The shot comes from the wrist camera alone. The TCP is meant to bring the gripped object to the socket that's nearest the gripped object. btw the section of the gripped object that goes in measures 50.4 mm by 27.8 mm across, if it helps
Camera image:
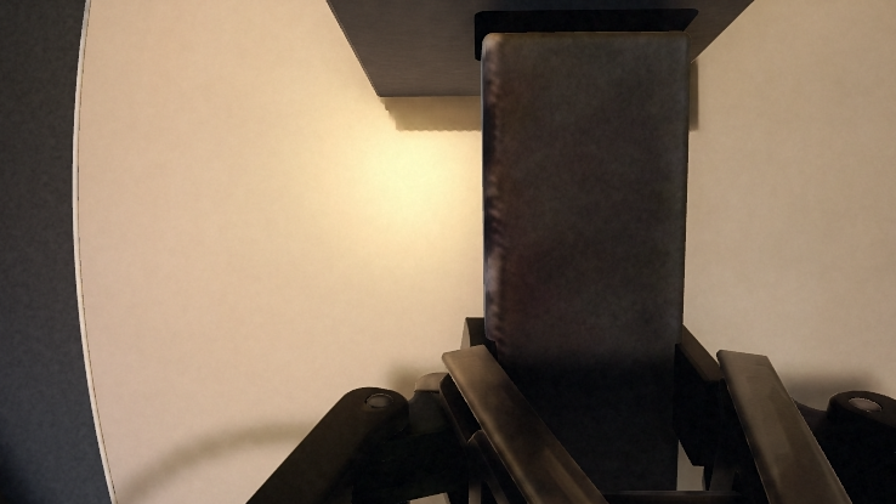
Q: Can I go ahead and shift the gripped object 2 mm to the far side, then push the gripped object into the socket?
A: Not yet. Swing the gripped object's back end 8° to the near side, pivoting on its leading end. Then make that move, and slide it straight in.

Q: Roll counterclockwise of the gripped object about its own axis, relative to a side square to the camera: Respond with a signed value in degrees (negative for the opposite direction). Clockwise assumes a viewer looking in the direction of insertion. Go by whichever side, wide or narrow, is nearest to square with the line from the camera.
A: -11
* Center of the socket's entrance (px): (576, 37)
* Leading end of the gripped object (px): (577, 43)
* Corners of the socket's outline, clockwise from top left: (474, 11), (703, 7), (659, 59), (474, 61)
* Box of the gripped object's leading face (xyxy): [481, 26, 694, 58]
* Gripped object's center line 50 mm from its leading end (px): (575, 236)
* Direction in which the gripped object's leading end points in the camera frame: [-0.01, -0.99, -0.12]
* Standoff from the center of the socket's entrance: 3 mm
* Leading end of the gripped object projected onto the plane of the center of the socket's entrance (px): (577, 34)
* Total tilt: 9°
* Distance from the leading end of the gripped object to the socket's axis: 2 mm
